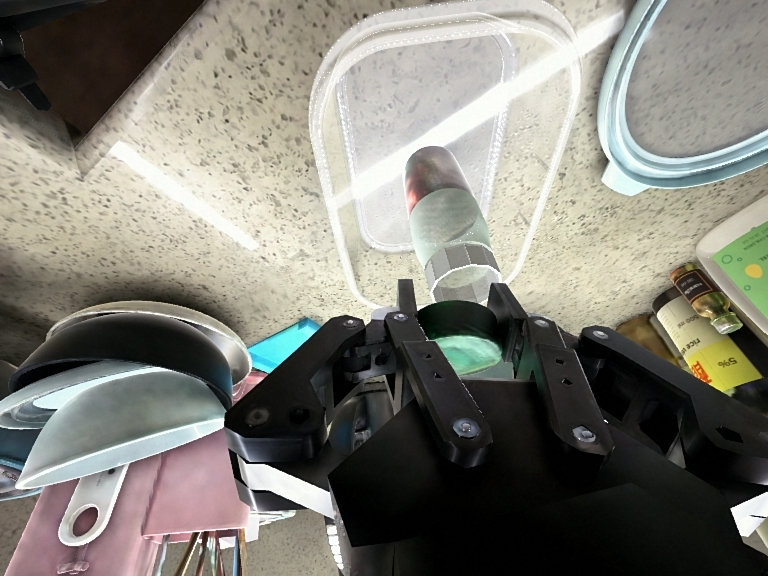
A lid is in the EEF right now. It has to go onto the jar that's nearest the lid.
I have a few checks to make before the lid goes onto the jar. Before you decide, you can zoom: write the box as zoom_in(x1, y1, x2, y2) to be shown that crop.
zoom_in(360, 180, 550, 370)
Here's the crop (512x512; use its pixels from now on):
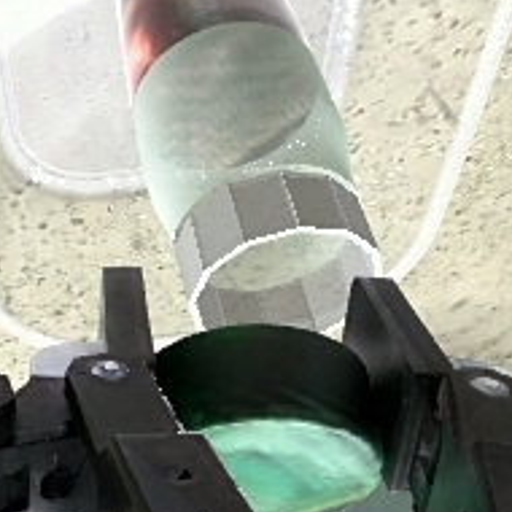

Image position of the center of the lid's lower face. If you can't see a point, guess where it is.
(247, 391)

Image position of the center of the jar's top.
(285, 293)

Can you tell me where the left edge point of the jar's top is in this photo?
(191, 319)

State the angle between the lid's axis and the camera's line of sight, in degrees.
58

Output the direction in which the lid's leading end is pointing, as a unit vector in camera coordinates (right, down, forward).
[0.04, -0.79, 0.61]

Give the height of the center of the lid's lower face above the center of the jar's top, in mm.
17

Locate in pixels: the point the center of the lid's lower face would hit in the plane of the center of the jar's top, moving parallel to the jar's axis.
(227, 312)

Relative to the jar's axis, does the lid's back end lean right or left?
Left

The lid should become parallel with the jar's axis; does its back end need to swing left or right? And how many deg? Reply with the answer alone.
8° right

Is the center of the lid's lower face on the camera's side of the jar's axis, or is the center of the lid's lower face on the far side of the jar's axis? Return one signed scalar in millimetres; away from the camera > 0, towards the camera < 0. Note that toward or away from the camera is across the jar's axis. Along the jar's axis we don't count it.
+1

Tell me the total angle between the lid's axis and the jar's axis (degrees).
8
